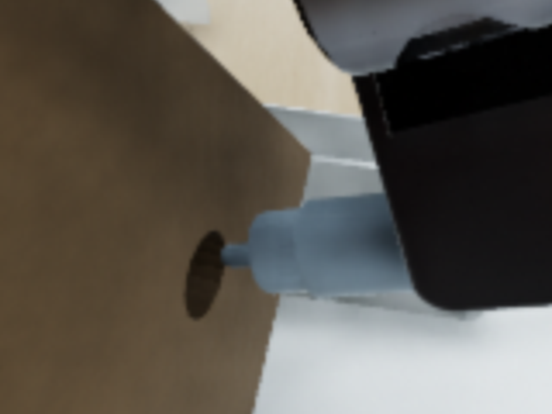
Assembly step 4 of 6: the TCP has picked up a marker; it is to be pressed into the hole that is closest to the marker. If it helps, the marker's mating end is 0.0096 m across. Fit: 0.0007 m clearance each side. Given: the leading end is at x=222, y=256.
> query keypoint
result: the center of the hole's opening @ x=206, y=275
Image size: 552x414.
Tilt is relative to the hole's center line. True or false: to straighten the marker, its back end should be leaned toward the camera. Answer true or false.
false

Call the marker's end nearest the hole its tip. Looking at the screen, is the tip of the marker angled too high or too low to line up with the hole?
Too low

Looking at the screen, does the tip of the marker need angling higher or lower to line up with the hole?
Higher
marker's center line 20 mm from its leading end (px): x=376, y=244
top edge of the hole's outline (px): x=217, y=230
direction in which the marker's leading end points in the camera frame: [-0.93, 0.05, 0.36]
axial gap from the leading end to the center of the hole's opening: 1.1 mm
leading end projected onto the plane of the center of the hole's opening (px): x=213, y=254
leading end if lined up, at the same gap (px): x=215, y=277
